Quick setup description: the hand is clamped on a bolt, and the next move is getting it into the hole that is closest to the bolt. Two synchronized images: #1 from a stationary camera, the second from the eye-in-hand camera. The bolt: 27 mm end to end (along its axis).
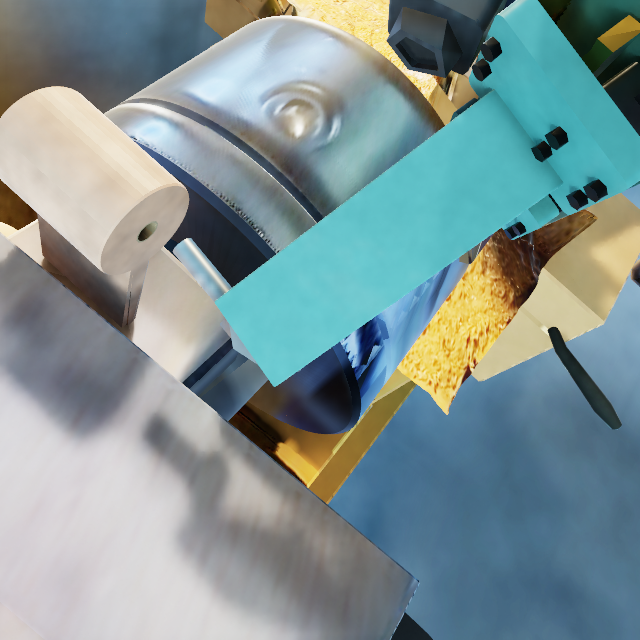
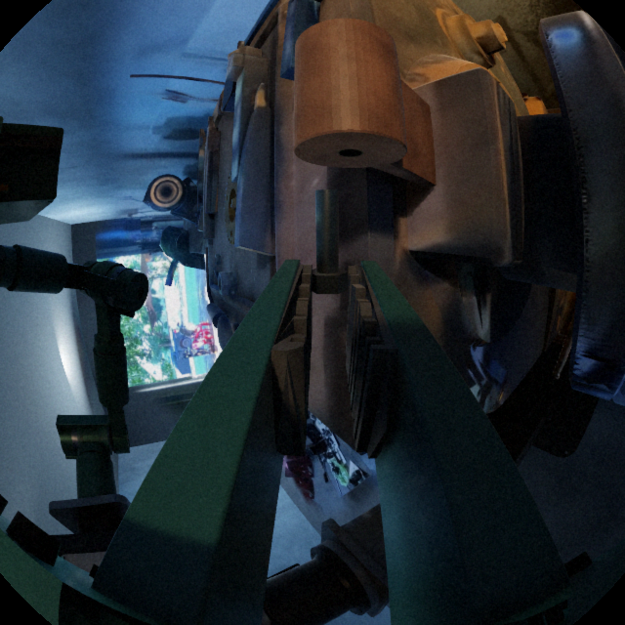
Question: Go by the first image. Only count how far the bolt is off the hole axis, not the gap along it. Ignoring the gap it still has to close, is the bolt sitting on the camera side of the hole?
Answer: Yes

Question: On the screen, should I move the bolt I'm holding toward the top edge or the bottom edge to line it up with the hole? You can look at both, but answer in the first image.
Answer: bottom

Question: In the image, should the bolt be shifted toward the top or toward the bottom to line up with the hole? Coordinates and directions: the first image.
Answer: Toward the bottom

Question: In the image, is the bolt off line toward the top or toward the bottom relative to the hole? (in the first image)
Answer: Toward the top

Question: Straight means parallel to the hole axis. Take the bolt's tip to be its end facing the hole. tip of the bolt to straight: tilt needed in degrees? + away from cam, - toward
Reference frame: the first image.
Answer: +2°

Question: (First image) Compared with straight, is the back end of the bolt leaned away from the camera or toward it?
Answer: Away from the camera

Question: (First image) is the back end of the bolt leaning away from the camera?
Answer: yes

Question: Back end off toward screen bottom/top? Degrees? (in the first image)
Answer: Toward screen bottom, 8°

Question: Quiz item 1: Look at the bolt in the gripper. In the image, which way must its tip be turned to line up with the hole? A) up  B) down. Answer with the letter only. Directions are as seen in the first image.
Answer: B
